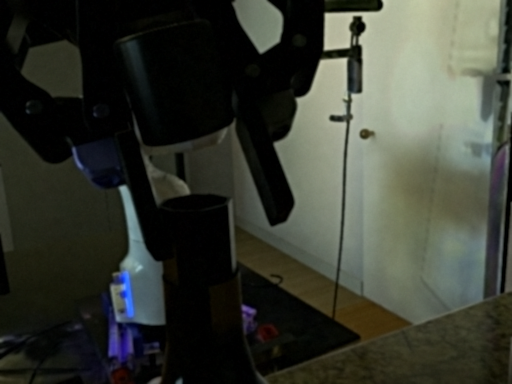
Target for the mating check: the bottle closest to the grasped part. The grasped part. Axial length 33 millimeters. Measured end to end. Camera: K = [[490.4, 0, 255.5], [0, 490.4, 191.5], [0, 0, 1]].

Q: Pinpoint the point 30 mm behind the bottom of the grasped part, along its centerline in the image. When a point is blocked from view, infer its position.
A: [163, 40]

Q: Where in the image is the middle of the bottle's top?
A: [195, 201]

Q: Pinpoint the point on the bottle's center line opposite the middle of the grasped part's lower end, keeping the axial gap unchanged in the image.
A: [190, 133]

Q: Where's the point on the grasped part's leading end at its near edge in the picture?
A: [191, 141]

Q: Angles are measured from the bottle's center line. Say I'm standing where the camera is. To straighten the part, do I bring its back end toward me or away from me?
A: Away

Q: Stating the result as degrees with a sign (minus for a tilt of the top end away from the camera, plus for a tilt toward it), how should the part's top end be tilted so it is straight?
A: -3°

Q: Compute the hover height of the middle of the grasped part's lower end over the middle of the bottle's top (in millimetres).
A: 23.1 mm

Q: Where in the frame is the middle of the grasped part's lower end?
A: [190, 133]

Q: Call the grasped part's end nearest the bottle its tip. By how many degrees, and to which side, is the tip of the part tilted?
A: 11° to the right

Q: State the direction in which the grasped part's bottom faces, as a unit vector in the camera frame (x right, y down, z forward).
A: [0.23, 0.93, 0.30]

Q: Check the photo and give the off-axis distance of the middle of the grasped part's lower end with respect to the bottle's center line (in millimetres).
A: 0.1 mm
